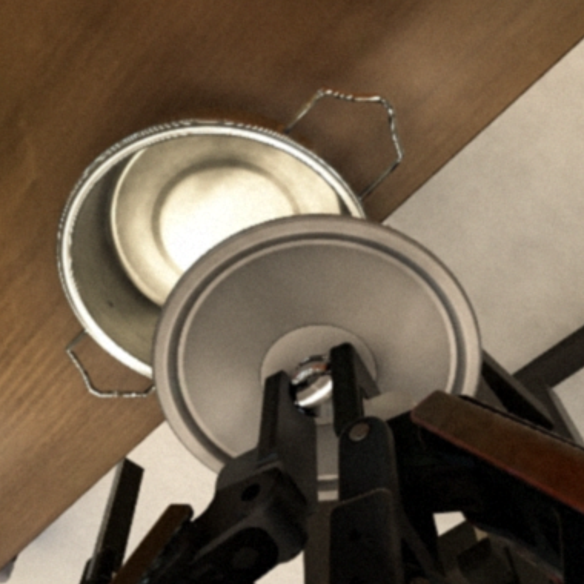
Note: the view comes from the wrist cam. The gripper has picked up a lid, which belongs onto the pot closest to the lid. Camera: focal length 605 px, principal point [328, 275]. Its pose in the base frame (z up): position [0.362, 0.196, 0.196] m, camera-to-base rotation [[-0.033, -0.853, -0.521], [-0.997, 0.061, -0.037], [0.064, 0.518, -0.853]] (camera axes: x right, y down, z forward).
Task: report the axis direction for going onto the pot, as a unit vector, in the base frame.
[0.00, 0.00, -1.00]
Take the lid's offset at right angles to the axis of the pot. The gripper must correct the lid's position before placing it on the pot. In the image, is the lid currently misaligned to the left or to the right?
To the right
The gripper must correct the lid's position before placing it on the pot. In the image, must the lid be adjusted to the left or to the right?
To the left
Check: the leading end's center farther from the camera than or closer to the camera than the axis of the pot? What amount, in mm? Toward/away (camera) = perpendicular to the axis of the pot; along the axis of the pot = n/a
Farther, 15.6 mm
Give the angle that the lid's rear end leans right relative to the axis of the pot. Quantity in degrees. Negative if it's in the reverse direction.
-2
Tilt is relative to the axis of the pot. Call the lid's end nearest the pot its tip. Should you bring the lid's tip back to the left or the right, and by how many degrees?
The left, 2°
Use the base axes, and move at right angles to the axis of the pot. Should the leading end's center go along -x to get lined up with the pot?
No
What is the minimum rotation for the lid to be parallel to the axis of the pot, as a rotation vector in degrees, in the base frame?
[1, -9, 0]
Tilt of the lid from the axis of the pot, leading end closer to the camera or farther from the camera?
Farther
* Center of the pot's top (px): [220, 275]
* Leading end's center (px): [315, 361]
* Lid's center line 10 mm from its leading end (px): [316, 379]
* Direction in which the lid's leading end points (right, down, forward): [-0.04, -0.39, 0.92]
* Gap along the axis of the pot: 21.8 mm
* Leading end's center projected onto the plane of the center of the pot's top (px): [312, 319]
